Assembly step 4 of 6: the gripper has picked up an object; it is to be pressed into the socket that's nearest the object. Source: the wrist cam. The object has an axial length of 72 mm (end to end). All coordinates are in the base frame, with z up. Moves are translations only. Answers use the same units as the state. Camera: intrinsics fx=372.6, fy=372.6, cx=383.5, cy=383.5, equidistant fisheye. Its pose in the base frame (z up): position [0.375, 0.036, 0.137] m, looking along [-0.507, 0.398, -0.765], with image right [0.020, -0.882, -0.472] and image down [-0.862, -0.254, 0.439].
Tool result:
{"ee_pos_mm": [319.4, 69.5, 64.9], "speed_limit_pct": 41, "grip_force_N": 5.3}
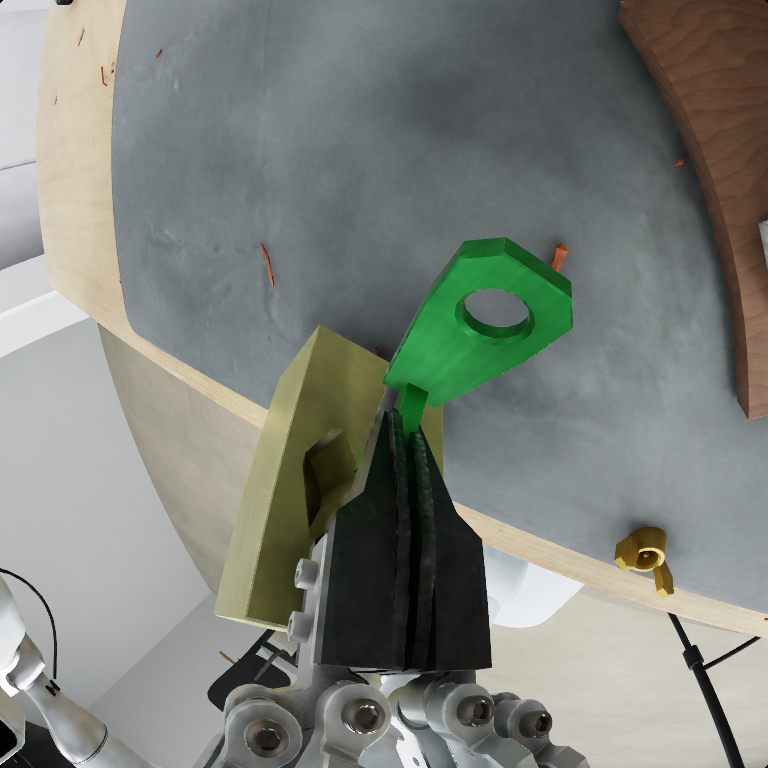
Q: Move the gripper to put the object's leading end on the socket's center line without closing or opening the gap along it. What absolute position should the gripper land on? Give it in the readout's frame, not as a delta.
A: [318.2, 68.0, 86.2]
